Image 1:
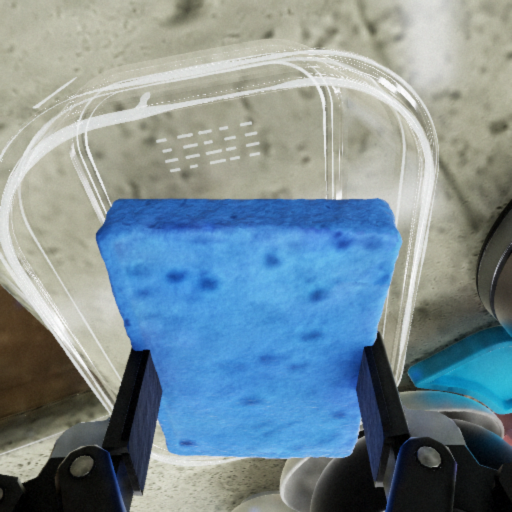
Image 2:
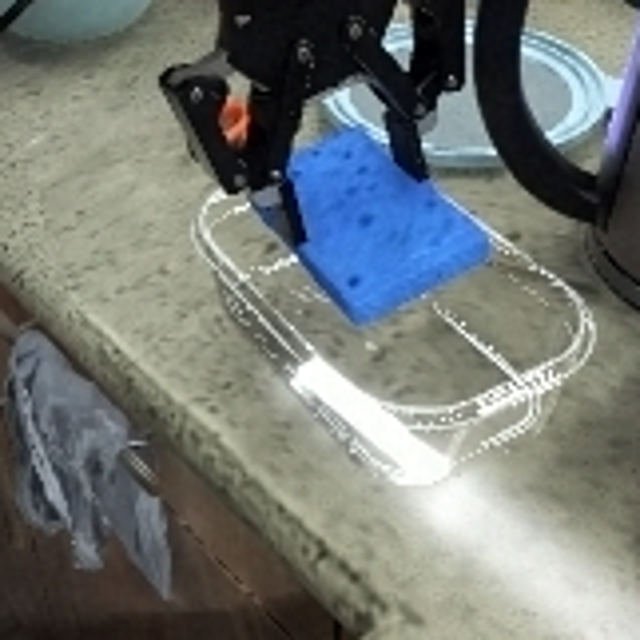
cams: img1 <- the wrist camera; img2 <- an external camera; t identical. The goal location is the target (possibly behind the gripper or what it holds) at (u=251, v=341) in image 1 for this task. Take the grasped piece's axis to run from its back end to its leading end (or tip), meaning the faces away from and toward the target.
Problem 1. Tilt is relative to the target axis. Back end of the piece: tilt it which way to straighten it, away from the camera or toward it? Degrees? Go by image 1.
Away from the camera, 2°
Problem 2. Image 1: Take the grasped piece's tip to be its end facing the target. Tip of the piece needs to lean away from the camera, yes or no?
No
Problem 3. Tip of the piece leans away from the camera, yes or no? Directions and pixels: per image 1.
Yes
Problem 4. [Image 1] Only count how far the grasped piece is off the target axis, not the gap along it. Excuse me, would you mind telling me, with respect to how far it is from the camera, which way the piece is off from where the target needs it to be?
Too near the camera
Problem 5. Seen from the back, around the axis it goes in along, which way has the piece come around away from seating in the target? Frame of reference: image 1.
Clockwise
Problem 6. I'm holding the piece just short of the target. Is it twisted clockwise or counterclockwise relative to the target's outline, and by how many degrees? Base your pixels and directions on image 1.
Clockwise, 5 degrees.
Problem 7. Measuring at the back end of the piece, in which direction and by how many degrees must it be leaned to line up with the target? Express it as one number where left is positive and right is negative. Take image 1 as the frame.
-12°
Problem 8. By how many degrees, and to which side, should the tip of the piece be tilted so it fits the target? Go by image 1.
12° to the left
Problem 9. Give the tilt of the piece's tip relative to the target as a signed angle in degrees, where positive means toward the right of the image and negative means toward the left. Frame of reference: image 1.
+12°
